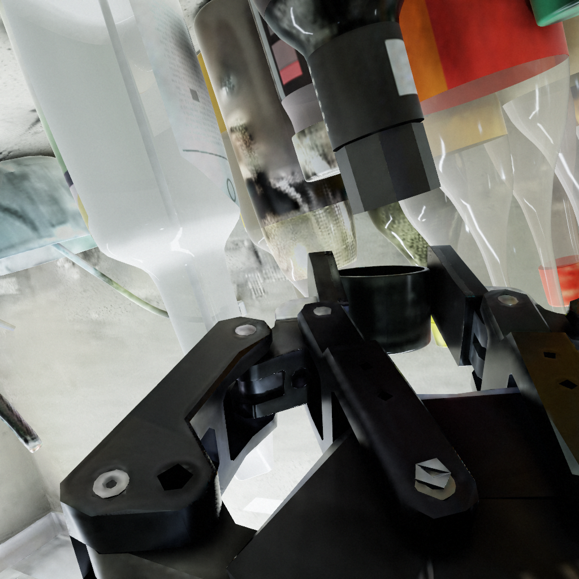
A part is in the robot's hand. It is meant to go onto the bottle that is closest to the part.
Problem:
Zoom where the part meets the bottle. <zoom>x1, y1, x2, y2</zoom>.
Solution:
<zoom>240, 130, 520, 410</zoom>
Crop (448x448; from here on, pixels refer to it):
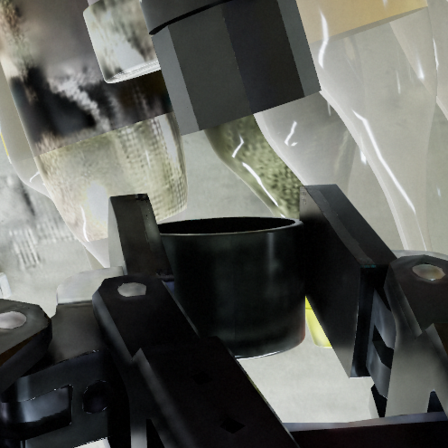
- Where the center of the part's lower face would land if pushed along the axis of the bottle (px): x=191, y=133
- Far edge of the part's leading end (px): x=219, y=215
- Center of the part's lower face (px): x=219, y=224
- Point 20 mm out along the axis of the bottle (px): x=278, y=208

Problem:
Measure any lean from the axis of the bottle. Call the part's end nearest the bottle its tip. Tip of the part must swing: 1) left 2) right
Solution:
1

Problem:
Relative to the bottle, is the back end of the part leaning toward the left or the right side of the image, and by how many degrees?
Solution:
Toward the left side, 14 degrees
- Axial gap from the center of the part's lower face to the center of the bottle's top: 19.1 mm
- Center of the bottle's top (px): x=249, y=113

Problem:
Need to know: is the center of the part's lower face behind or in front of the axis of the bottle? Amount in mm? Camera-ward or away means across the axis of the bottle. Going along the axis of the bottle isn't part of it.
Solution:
Unclear from this view: probably between 11.0 mm in front and 10.0 mm behind. I'd look again from closer, or from another side.
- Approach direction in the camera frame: [-0.31, -0.94, -0.11]

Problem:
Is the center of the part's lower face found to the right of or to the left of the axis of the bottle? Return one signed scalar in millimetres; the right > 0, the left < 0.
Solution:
-12.1

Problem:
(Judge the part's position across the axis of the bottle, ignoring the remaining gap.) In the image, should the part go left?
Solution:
No
